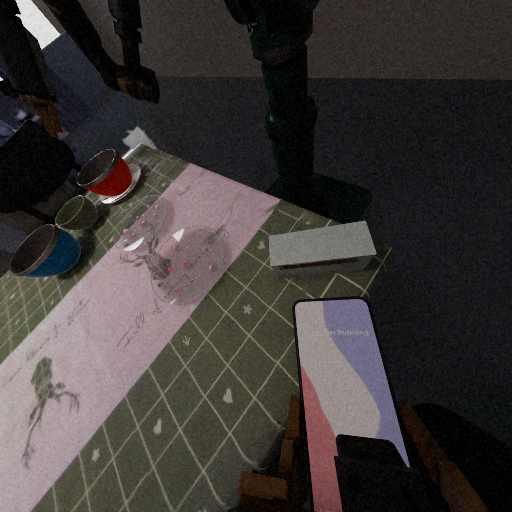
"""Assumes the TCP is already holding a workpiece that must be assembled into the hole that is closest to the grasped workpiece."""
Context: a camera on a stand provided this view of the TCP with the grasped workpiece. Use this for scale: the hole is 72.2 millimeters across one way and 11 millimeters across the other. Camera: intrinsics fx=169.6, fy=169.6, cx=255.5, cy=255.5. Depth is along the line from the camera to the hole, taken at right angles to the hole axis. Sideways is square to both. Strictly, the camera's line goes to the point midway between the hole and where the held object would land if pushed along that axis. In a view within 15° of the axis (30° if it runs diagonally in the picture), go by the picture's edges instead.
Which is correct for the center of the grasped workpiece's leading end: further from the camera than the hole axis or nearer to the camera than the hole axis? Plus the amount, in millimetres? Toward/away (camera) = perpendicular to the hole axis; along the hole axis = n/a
Unclear from this view: somewhere between 15 mm nearer and 1 mm nearer. A closer look or another angle would help.
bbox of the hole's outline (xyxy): [284, 258, 351, 269]
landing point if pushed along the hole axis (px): [320, 260]

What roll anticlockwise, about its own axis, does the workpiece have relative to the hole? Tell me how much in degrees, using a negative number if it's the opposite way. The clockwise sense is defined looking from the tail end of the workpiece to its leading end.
1
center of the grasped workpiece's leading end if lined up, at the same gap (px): [322, 299]

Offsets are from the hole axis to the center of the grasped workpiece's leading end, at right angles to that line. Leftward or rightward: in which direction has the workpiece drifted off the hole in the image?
Rightward

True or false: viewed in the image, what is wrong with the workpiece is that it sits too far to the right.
True
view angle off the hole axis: 70°
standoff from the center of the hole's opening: 40 mm
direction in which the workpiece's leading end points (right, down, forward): [-0.01, -0.92, 0.40]
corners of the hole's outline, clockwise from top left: [284, 266], [351, 258], [349, 262], [285, 269]
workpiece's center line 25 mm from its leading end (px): [331, 325]
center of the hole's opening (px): [316, 264]
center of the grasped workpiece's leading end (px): [327, 298]
